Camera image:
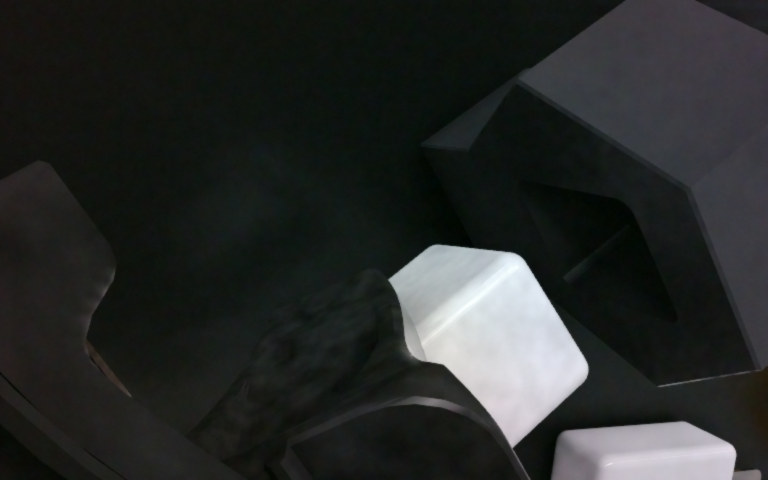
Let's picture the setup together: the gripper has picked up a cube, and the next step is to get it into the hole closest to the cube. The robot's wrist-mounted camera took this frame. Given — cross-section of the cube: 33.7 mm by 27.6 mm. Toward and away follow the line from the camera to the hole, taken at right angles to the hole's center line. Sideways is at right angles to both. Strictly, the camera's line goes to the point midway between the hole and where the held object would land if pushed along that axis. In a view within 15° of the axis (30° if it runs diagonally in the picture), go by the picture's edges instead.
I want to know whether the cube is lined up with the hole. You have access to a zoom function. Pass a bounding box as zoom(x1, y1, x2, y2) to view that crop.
zoom(368, 20, 768, 420)
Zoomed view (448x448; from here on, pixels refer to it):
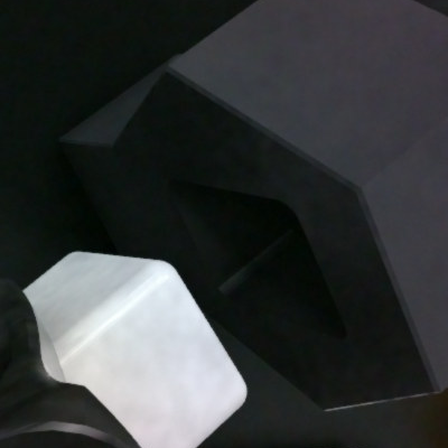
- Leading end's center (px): [161, 314]
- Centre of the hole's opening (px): [252, 255]
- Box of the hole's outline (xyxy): [162, 177, 352, 344]
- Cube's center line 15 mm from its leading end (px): [94, 371]
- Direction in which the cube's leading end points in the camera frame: [0.76, -0.59, 0.28]
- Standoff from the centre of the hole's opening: 22.2 mm
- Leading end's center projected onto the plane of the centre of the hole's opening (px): [255, 237]

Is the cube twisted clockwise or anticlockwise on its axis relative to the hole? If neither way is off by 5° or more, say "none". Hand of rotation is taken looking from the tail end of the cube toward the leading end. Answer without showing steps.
Anticlockwise

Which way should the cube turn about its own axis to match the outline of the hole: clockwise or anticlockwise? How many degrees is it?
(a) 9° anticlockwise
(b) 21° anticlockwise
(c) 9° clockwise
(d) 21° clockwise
c

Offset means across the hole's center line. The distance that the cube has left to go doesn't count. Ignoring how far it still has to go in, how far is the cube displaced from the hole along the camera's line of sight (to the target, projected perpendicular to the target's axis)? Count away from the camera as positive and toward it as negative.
-5.6 mm

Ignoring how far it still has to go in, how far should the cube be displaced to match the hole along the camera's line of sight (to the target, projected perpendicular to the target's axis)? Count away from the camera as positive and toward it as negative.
+5.6 mm

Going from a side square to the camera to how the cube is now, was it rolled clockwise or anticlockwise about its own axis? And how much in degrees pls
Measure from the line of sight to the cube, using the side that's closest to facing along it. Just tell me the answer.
Clockwise, 24°

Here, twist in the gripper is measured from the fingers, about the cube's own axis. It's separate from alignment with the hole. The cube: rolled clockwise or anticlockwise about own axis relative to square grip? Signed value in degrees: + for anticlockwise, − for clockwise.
+8

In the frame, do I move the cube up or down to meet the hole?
down

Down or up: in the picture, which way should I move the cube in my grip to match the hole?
down
